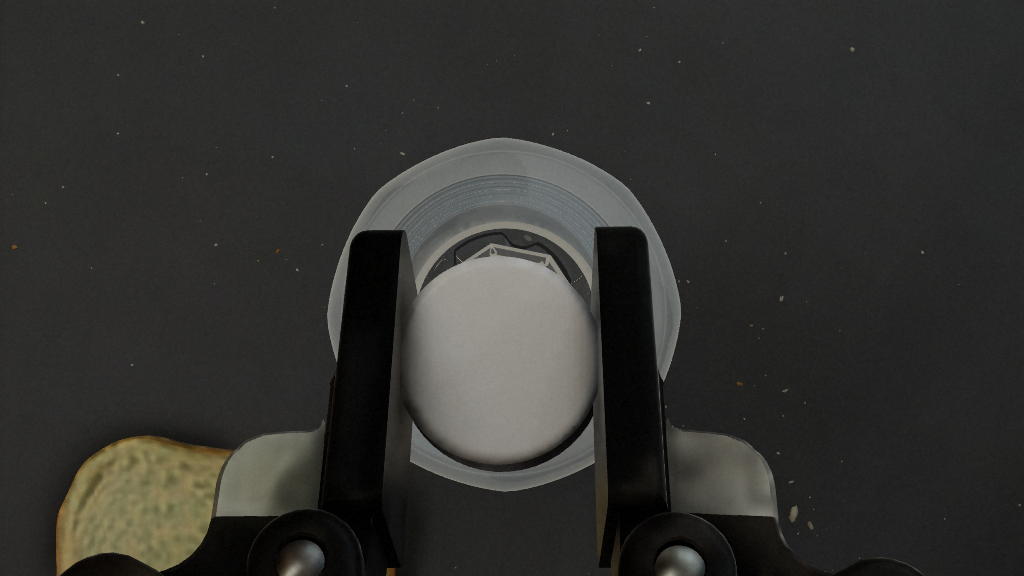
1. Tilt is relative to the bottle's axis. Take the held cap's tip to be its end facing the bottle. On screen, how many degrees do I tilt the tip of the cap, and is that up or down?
8°, up

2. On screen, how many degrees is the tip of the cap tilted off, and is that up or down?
8°, down

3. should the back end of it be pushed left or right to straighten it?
right

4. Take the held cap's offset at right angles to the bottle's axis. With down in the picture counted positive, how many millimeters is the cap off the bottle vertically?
6 mm

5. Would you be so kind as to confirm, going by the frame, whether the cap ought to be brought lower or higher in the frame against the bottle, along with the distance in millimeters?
Higher, 6 mm

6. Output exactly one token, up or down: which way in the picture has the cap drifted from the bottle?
down

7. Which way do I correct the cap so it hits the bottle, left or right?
right

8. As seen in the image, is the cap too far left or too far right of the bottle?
Too far left

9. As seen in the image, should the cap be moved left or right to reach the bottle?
Right
